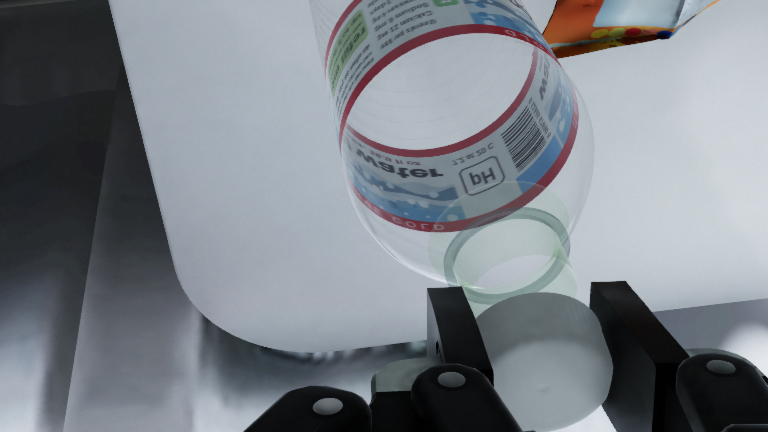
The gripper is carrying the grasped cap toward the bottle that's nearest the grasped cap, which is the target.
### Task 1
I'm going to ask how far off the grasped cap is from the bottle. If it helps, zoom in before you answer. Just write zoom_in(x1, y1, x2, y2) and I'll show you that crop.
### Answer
zoom_in(360, 102, 690, 432)
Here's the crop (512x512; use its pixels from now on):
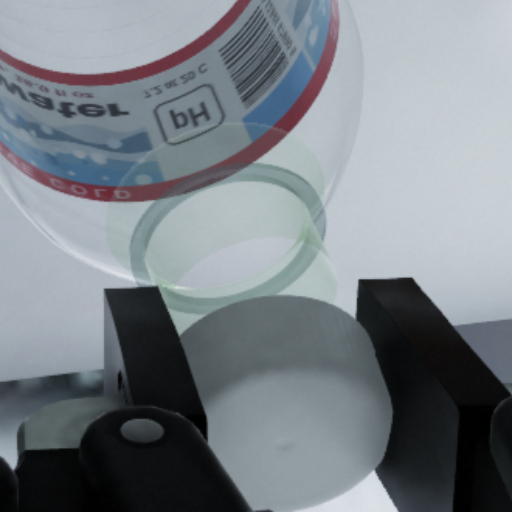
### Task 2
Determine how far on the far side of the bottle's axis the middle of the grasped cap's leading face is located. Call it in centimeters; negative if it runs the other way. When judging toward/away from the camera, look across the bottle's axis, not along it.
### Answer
-0.21
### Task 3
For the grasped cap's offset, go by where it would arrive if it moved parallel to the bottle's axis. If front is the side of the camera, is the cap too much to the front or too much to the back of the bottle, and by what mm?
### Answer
Too much to the front, 2.1 mm.
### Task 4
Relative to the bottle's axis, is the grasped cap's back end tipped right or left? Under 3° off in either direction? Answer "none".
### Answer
Left
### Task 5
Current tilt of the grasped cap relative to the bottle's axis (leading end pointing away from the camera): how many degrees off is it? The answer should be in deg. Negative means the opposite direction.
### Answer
7
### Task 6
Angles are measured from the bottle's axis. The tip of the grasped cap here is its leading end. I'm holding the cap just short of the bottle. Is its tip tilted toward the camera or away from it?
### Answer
Away from the camera.
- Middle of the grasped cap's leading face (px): (265, 377)
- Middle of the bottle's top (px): (229, 246)
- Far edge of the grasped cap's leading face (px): (291, 446)
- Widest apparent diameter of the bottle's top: 203 px
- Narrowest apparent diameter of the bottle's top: 137 px
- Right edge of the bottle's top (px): (326, 211)
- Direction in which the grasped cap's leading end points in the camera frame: [-0.05, -0.59, 0.81]
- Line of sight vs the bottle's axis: 47°
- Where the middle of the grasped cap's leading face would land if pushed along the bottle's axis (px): (214, 240)
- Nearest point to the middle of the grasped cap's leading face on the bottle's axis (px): (281, 382)
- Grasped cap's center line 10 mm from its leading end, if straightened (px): (289, 441)
